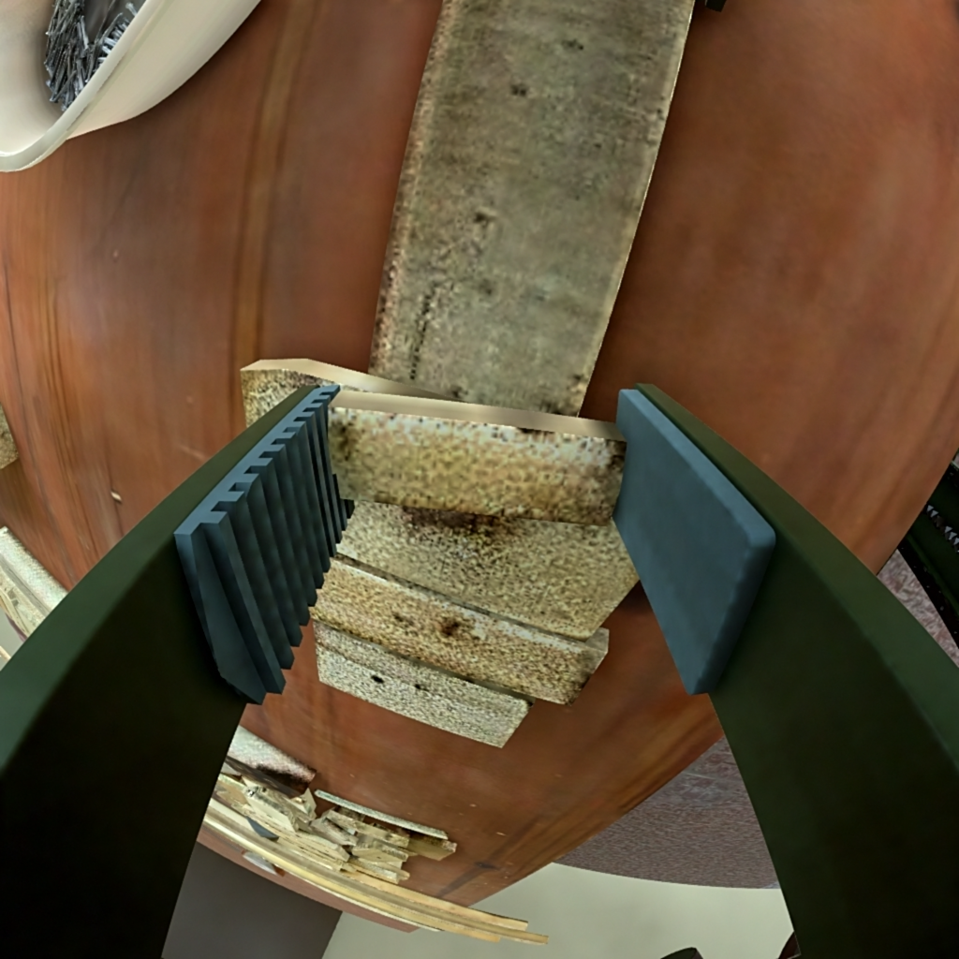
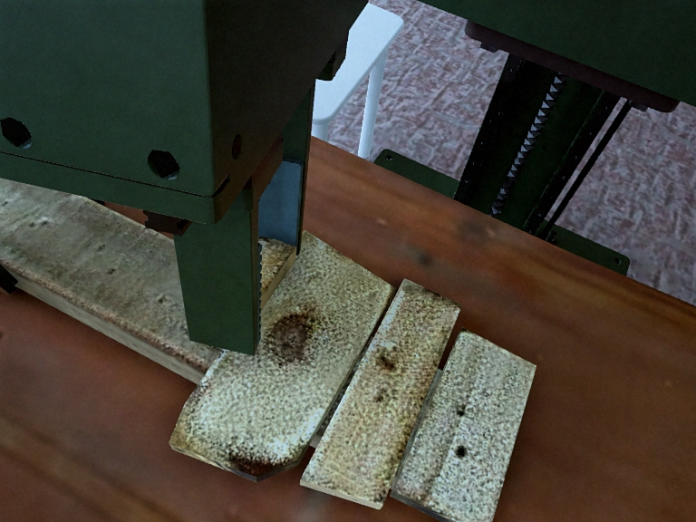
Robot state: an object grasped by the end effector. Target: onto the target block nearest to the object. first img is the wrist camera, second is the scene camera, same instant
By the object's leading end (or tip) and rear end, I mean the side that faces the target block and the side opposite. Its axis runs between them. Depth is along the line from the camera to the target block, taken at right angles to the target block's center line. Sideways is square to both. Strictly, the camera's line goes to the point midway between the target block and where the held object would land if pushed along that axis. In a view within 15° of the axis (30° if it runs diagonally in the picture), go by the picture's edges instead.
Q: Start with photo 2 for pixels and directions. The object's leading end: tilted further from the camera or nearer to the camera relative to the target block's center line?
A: nearer
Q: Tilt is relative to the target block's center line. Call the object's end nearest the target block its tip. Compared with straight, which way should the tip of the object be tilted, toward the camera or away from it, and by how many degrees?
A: Away from the camera, 14°
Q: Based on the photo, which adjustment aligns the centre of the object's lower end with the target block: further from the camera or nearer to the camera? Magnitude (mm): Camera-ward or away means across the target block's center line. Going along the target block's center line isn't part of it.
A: 19.9 mm nearer
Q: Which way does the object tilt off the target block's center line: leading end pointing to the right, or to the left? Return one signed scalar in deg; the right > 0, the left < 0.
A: -4
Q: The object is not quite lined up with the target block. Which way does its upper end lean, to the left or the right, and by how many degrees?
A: To the right, 4°
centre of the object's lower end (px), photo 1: (476, 448)
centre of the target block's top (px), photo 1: (430, 507)
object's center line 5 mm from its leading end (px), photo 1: (477, 460)
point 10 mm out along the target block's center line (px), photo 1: (414, 532)
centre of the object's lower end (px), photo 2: (251, 291)
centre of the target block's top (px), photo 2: (291, 345)
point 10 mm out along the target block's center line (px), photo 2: (292, 334)
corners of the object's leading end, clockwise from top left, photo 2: (260, 249), (295, 261), (240, 341), (199, 326)
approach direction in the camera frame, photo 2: [-0.10, 0.57, 0.82]
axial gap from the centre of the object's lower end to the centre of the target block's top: 10.4 mm
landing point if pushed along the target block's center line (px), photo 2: (252, 304)
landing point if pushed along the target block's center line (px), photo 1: (490, 426)
